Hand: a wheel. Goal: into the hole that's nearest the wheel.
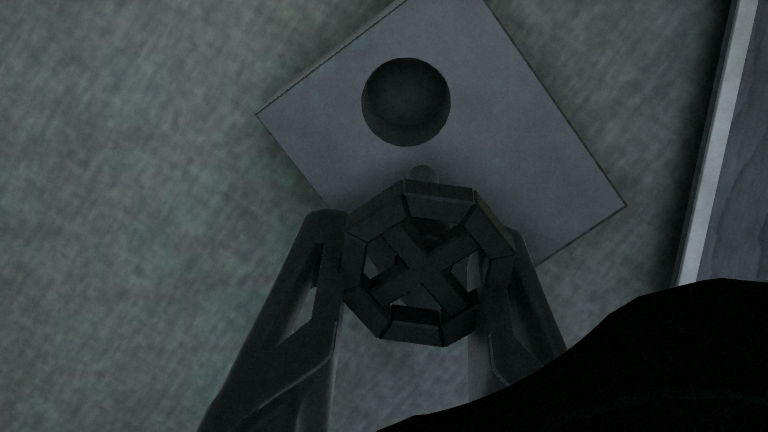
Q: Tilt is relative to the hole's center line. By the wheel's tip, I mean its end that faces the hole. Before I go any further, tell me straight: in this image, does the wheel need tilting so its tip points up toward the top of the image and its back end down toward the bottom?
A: No

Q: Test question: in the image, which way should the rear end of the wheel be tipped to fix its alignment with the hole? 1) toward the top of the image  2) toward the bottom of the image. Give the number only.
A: 1

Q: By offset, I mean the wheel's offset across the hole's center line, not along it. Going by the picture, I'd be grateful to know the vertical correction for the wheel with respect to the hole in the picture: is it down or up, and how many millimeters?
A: Up, 9.5 mm

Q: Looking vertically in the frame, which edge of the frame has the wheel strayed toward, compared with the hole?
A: The bottom edge

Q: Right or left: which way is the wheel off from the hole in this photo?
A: It's off to the right.

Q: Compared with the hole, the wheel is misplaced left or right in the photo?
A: Right

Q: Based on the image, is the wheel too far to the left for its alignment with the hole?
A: No
